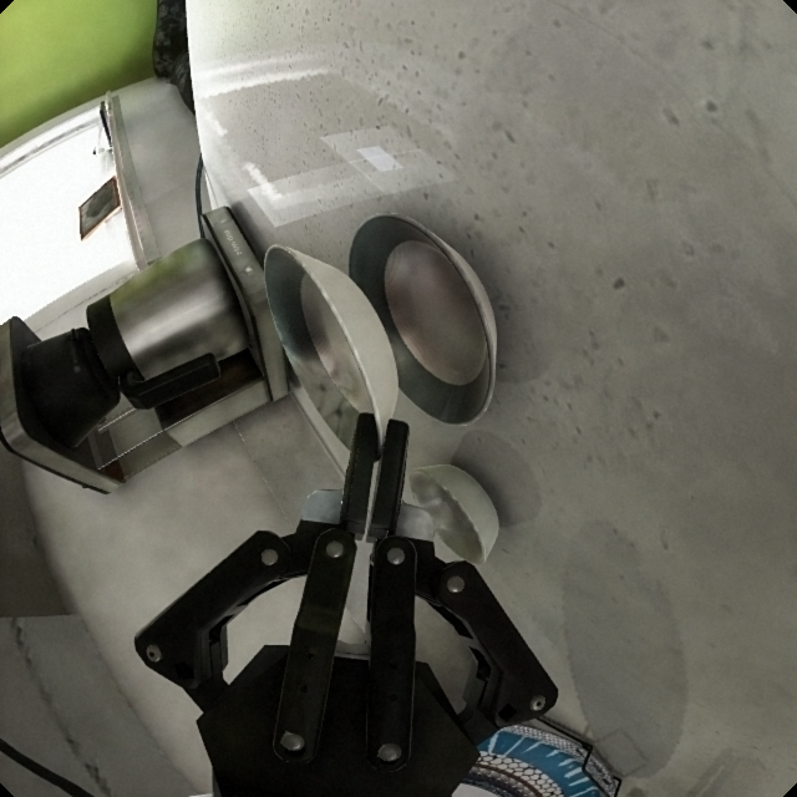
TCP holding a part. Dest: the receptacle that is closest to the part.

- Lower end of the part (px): [357, 337]
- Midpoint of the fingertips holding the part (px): [380, 427]
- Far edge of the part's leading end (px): [337, 348]
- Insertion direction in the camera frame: [0.80, -0.46, 0.38]
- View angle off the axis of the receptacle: 61.3°
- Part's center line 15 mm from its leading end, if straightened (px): [324, 353]
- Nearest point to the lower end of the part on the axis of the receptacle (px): [368, 344]
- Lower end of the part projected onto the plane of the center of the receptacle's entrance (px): [396, 320]
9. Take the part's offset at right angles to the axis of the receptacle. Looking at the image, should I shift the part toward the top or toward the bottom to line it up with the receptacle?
Shift it toward the bottom of the image.
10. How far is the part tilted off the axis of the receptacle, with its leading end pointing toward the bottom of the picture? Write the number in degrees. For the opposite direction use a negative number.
0.5
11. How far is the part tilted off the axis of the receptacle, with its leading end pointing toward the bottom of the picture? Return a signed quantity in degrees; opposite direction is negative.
0.5
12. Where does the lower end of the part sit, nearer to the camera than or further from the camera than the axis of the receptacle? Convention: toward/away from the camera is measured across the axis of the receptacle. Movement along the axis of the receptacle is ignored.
Further
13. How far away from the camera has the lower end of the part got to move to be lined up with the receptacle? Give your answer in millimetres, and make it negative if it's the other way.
-8
